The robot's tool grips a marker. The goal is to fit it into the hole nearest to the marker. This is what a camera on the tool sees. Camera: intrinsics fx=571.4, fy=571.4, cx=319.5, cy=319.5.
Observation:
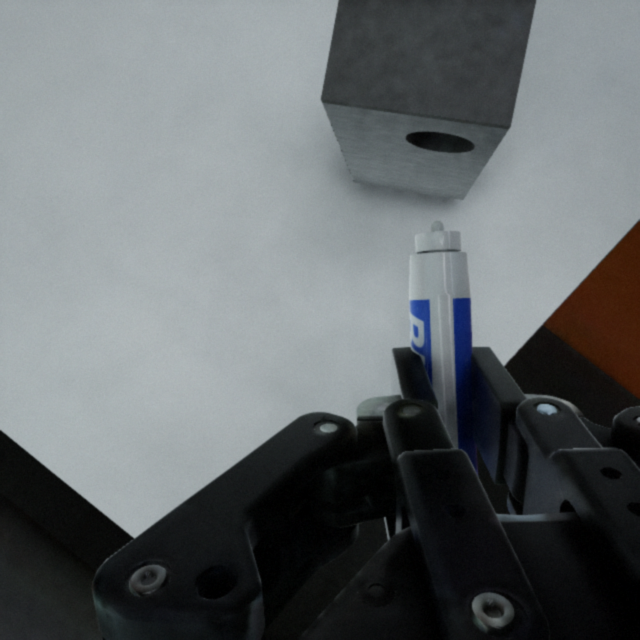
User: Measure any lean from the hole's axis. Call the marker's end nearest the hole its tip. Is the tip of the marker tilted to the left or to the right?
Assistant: The tip is tilted to the left.
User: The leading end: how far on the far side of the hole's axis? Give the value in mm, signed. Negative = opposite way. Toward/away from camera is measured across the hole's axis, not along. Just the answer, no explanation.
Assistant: 7
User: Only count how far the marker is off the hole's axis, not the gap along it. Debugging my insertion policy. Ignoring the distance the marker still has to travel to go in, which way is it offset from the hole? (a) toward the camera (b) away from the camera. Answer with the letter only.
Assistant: b
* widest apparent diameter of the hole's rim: 70 px
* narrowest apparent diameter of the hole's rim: 19 px
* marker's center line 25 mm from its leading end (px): (440, 309)
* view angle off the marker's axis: 82.0 degrees
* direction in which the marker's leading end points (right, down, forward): [-0.04, -1.00, -0.02]
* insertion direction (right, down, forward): [0.18, -0.98, -0.06]
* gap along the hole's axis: 20 mm
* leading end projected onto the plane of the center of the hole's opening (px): (450, 151)
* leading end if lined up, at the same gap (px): (425, 215)
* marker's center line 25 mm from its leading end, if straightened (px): (420, 308)
